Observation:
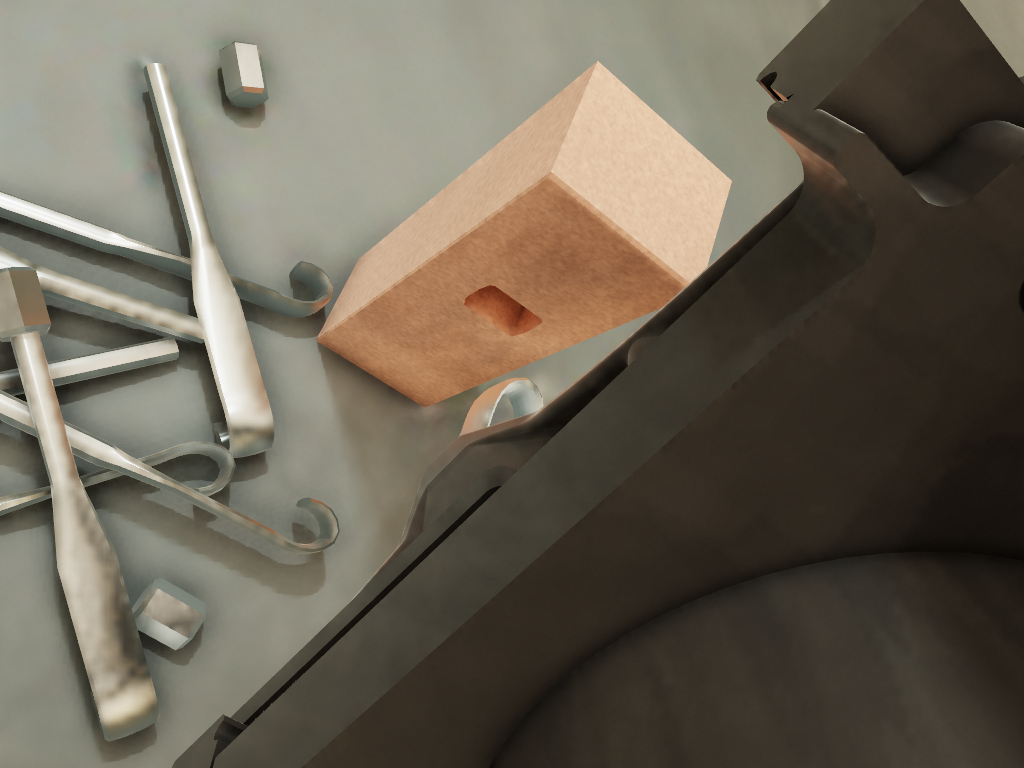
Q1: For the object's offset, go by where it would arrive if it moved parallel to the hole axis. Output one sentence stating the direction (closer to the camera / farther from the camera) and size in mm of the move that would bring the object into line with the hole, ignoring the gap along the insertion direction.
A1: Move it 10.3 mm closer to the camera.
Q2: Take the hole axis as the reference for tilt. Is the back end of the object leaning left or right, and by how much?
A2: Left, 3°
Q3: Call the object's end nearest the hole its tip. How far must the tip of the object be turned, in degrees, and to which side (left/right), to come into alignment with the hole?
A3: 3 degrees, left
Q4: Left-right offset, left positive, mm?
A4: -9.4 mm
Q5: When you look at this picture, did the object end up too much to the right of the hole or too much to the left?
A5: right
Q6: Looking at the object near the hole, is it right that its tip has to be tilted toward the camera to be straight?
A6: Yes
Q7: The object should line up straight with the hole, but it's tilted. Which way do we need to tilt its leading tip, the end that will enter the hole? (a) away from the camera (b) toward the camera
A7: b
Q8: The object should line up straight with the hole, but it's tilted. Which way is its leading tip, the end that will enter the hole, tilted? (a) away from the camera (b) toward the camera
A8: a
